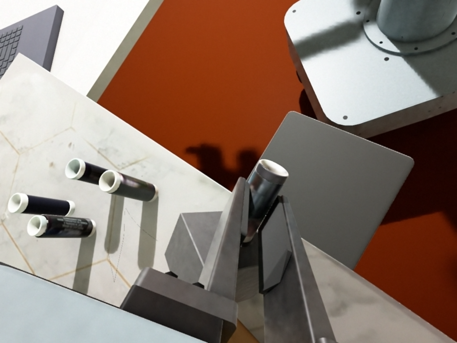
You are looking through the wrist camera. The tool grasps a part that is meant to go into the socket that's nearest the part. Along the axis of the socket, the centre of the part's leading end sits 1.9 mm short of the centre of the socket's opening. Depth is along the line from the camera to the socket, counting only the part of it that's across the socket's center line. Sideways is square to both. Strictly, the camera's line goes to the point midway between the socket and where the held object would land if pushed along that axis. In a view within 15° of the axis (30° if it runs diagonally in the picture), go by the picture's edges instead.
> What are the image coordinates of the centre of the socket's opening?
(237, 233)
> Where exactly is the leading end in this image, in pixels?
(238, 231)
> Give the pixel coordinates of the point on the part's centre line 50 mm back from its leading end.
(272, 169)
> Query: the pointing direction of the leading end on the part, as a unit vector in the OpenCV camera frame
[-0.39, 0.83, 0.40]
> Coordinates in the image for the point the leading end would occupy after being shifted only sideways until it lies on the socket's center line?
(238, 231)
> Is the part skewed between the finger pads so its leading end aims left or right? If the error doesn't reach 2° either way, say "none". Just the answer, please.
none
